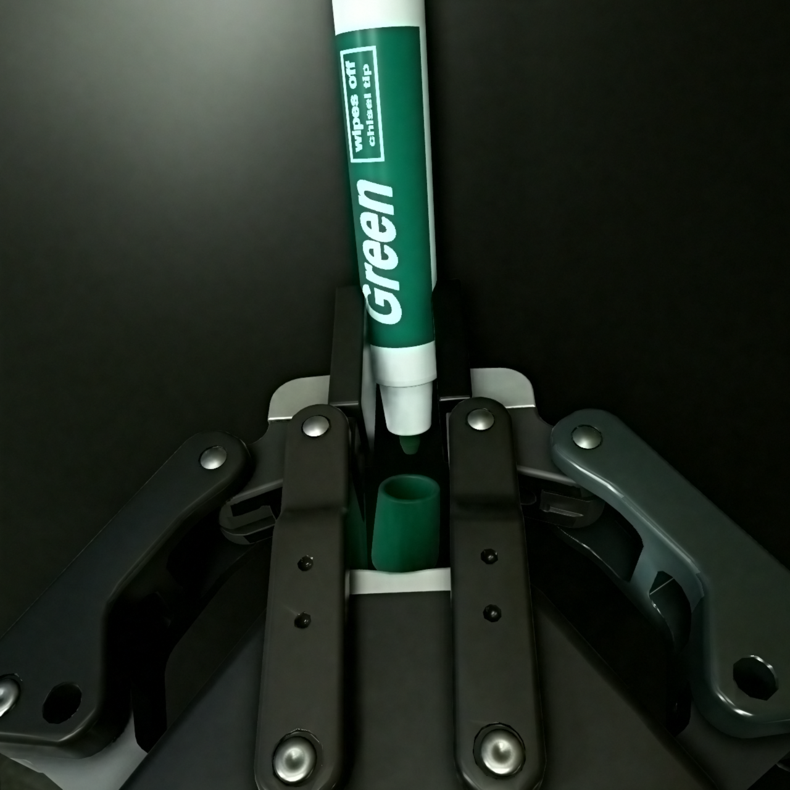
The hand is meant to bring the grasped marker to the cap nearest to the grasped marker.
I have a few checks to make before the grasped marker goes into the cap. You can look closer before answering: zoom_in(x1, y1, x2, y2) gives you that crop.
zoom_in(260, 310, 520, 570)
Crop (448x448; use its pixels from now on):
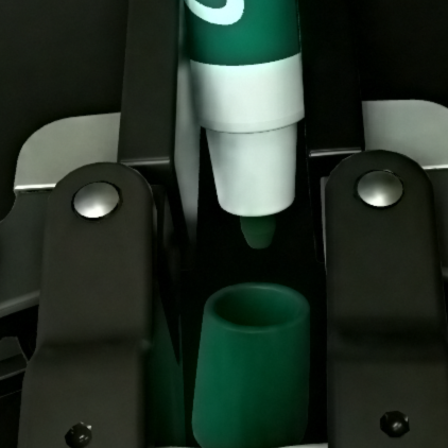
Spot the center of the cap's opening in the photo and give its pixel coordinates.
(256, 305)
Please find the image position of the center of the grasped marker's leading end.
(259, 245)
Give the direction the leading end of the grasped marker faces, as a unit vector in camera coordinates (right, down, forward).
[0.07, 0.93, 0.37]
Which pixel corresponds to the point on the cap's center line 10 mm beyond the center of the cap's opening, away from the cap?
(257, 246)
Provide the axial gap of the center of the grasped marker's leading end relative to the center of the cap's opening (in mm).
11.7
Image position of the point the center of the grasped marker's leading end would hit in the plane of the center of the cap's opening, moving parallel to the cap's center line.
(259, 315)
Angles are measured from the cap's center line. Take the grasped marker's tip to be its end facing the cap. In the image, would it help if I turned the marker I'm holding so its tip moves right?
No
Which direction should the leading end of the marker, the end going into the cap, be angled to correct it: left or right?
left
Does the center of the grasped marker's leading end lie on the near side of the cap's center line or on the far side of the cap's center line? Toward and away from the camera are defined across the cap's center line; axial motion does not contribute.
near side
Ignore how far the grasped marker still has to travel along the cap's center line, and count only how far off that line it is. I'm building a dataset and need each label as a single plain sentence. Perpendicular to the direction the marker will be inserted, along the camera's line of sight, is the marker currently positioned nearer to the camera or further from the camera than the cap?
It is positioned nearer to the camera.
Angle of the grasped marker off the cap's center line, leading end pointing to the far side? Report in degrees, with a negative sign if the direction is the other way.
+1
